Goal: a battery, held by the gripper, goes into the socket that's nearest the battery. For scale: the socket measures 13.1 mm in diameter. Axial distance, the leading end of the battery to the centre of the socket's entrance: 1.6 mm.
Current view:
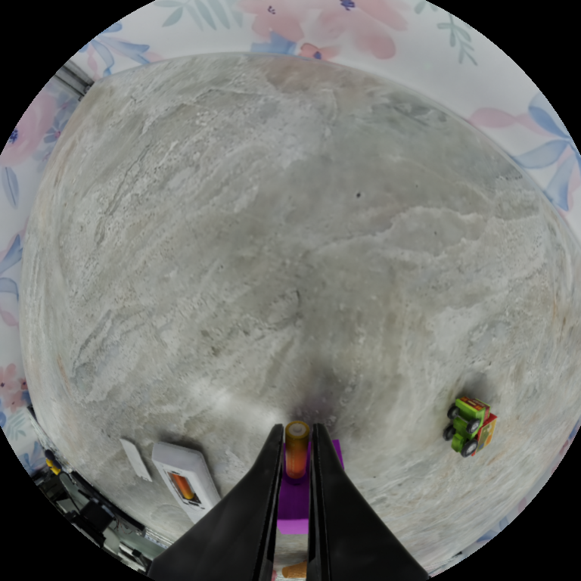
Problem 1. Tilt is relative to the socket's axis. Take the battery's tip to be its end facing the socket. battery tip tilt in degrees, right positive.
-4
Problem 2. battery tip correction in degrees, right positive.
4
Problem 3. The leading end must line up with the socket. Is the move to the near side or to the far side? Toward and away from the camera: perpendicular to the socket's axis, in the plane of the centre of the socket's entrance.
near side
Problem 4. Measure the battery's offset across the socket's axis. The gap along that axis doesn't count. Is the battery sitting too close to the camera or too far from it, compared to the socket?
Too far
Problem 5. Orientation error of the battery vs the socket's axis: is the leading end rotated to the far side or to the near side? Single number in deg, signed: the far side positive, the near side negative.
1
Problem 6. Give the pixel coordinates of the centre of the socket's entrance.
(295, 475)
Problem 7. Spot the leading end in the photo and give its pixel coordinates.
(295, 471)
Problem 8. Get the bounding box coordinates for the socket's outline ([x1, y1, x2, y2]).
[283, 466, 307, 485]
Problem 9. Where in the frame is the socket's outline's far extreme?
(294, 466)
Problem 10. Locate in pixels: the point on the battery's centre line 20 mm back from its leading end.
(296, 455)
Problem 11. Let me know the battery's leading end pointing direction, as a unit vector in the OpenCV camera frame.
[0.00, 0.96, 0.29]
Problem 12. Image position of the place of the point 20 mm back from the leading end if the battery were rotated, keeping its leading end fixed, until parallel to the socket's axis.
(293, 454)
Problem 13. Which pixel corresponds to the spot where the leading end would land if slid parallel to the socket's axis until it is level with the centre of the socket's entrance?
(295, 472)
